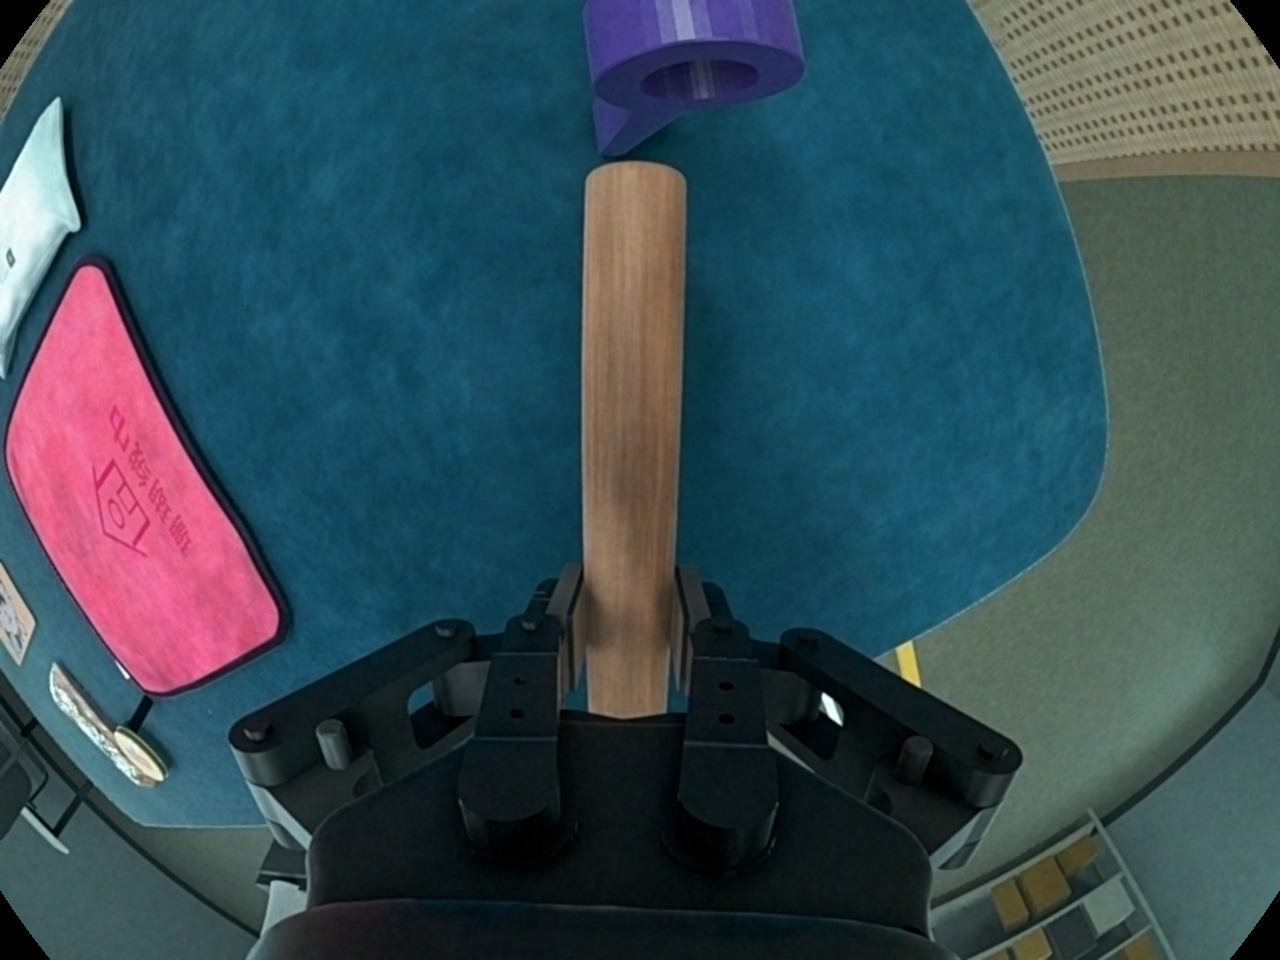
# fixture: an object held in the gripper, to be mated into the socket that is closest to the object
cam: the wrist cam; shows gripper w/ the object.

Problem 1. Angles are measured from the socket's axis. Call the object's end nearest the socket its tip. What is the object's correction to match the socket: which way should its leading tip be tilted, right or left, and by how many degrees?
Left, 8 degrees
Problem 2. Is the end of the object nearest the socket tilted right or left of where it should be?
right
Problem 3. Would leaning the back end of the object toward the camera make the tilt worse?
Yes
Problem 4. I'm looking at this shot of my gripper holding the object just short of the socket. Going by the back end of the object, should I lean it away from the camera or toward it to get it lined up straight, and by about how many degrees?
Away from the camera, 7°
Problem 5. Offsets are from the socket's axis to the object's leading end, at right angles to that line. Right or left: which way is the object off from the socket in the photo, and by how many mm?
Left, 18.9 mm
